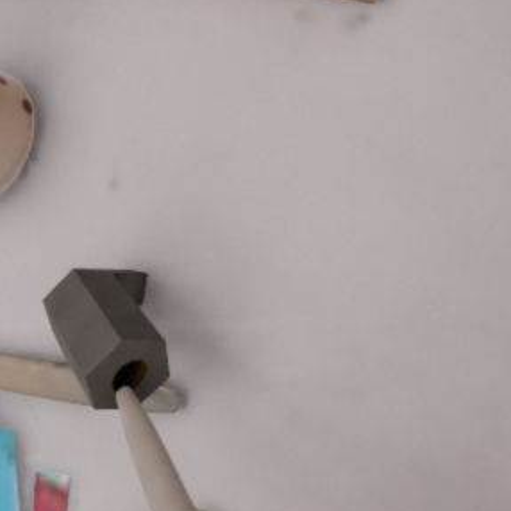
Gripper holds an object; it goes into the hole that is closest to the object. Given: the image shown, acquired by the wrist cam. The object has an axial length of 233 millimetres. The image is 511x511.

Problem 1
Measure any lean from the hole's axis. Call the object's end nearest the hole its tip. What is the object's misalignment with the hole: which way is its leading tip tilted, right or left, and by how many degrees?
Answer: Right, 7 degrees
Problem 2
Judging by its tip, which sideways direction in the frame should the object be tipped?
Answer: Left
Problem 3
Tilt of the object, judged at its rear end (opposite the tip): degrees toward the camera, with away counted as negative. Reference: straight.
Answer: 3°
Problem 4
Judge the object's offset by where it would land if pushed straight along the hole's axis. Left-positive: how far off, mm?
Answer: 5.2 mm
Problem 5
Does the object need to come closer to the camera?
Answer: Yes.
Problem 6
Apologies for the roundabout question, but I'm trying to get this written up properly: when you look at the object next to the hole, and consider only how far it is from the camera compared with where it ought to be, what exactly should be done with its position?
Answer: Move it closer to the camera
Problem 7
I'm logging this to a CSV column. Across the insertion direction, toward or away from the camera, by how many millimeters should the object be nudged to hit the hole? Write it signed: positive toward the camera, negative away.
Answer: 3.5
